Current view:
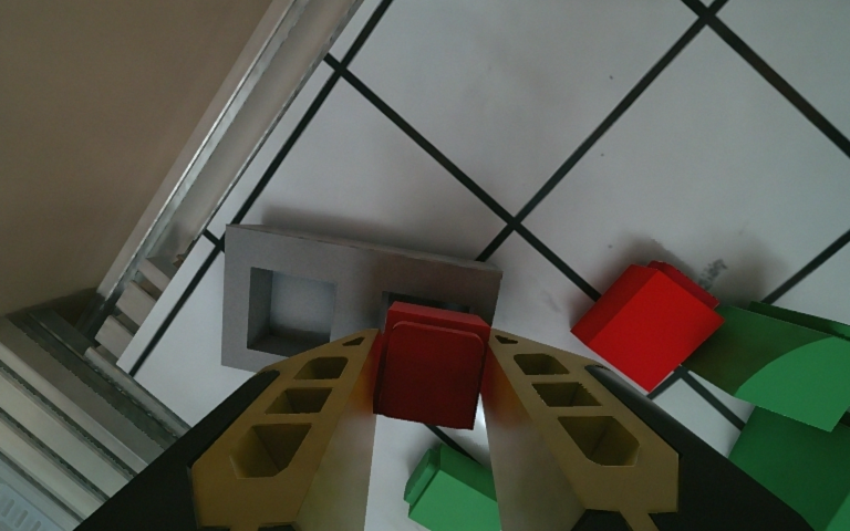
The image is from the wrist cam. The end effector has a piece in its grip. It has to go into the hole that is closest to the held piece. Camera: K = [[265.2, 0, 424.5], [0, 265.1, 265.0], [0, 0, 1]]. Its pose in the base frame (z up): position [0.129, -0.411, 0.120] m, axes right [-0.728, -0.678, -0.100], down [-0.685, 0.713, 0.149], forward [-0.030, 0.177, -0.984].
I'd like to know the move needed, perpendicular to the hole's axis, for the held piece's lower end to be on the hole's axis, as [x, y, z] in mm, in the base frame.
[2.5, 3.4, 0.0]

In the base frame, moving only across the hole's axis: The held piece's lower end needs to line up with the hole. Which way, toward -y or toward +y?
+y

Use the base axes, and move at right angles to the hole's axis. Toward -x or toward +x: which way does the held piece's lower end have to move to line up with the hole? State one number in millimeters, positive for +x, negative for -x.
2

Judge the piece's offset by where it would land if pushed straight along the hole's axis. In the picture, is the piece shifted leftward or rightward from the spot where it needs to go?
It's shifted rightward.

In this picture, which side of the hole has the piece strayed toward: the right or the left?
It has strayed toward the right.

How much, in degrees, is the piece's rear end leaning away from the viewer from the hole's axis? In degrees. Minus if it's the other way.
-10

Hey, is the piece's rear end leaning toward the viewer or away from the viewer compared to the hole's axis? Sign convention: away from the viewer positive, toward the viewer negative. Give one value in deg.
-10

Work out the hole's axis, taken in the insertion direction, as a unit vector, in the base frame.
[0.00, 0.00, -1.00]

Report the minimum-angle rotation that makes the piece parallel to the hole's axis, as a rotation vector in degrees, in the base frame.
[-10, -1, 0]

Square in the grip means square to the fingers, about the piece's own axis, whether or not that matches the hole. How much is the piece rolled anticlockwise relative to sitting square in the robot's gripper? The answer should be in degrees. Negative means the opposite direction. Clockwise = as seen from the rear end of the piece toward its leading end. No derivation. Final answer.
-10

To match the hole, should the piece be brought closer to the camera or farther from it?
Farther

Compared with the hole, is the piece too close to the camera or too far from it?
Too close

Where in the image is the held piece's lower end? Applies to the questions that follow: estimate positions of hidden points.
(429, 350)

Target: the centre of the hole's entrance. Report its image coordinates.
(420, 342)

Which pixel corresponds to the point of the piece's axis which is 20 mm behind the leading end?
(430, 371)

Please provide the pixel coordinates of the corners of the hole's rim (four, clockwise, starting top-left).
(382, 290), (474, 307), (457, 392), (370, 374)

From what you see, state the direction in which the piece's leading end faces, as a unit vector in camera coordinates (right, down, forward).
[-0.01, 0.00, 1.00]

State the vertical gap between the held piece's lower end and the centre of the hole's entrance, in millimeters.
8 mm

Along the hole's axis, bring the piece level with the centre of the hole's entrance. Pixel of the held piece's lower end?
(430, 340)

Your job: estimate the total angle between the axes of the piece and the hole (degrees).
11°
